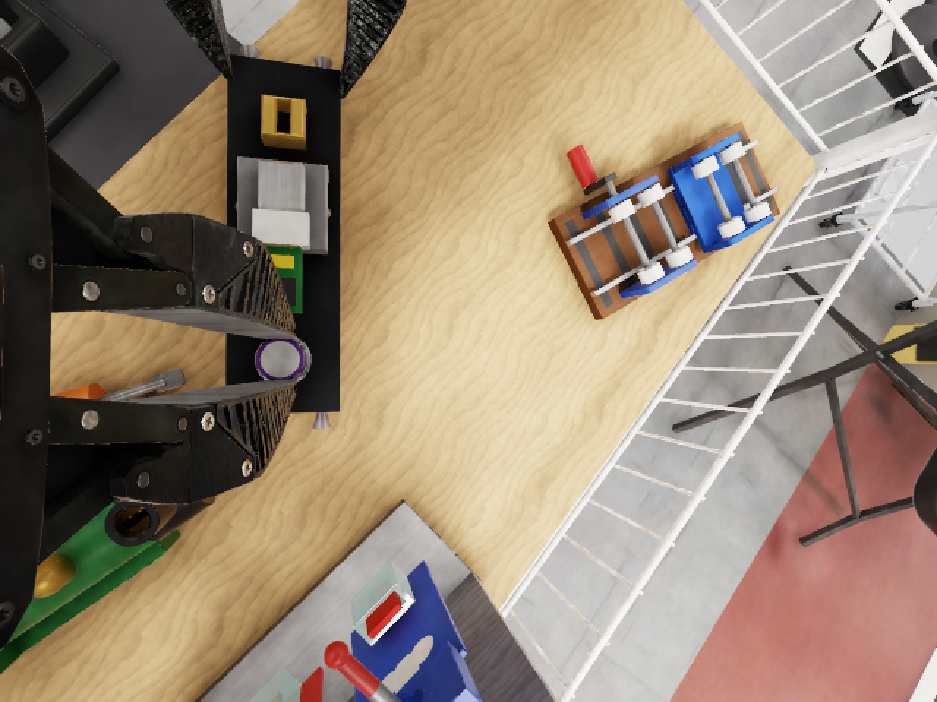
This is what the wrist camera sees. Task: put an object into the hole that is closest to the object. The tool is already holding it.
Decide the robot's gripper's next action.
It's lined up and straight, so guide it straight in.
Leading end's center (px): (281, 359)
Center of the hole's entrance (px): (283, 360)
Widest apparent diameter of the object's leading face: 46 px
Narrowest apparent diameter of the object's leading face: 43 px
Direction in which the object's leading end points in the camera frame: [-0.30, 0.03, 0.95]
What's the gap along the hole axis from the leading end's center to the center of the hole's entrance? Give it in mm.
Can't tell exactly when looking along the axis: about 0 to 15 mm. A side view would settle it.
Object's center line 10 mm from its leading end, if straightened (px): (279, 359)
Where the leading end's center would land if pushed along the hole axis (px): (284, 359)
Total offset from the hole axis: 0.5 mm
